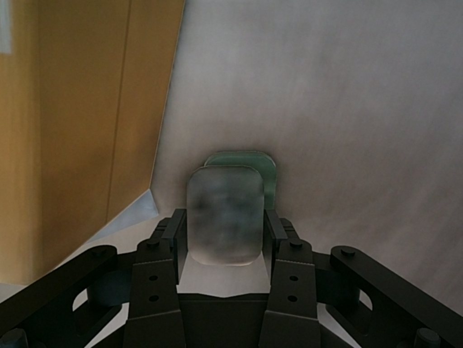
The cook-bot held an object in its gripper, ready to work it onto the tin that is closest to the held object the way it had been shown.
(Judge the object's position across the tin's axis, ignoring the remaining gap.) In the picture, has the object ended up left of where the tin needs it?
Yes

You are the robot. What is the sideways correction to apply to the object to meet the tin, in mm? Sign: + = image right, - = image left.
+7.3 mm

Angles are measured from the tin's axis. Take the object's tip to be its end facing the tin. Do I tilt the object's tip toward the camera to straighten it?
Yes.

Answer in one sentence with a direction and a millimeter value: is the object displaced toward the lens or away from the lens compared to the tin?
It is displaced 2.6 mm away from the lens.

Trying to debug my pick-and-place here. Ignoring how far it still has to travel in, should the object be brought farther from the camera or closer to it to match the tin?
Closer

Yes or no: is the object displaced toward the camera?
No
